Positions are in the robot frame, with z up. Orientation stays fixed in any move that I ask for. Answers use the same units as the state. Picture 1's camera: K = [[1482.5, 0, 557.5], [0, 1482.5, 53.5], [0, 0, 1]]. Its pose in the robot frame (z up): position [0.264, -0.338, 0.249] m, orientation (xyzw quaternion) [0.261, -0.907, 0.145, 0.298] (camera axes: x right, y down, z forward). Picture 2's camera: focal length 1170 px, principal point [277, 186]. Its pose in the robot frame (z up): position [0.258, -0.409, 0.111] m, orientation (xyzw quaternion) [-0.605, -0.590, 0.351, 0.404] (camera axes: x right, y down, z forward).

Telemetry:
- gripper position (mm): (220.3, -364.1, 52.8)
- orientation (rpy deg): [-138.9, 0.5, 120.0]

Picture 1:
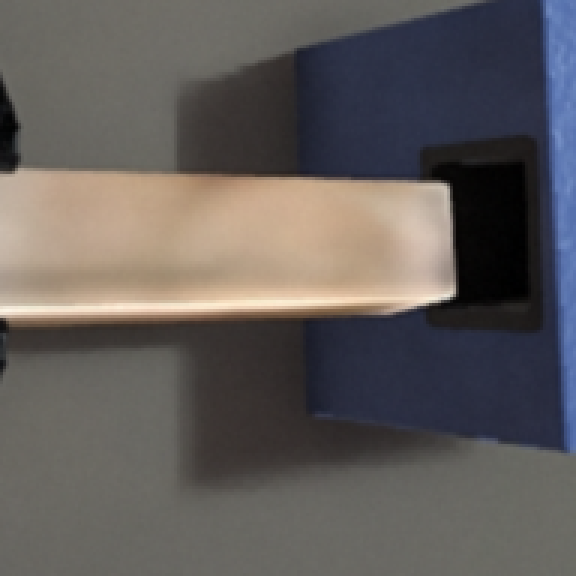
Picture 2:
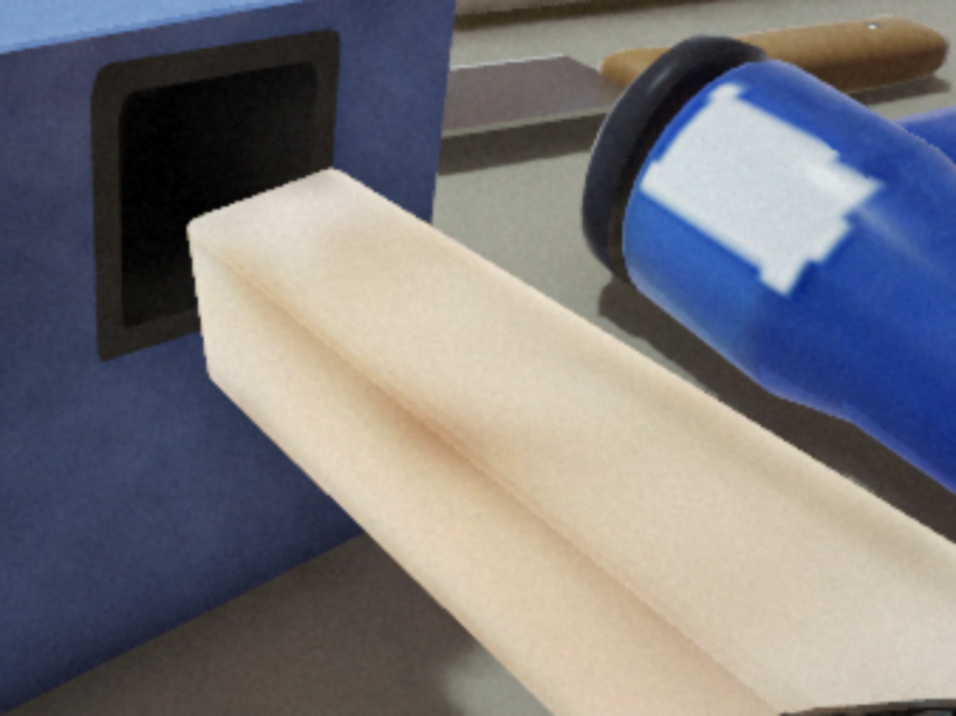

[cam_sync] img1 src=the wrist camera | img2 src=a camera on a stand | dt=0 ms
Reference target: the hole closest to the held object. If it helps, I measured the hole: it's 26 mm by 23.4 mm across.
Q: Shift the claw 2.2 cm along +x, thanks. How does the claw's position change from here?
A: (22.0, 0.0, 0.0)
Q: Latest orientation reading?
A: [-138.9, 0.5, 120.0]
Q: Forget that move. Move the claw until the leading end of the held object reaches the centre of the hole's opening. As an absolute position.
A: (216.0, -369.1, 59.3)
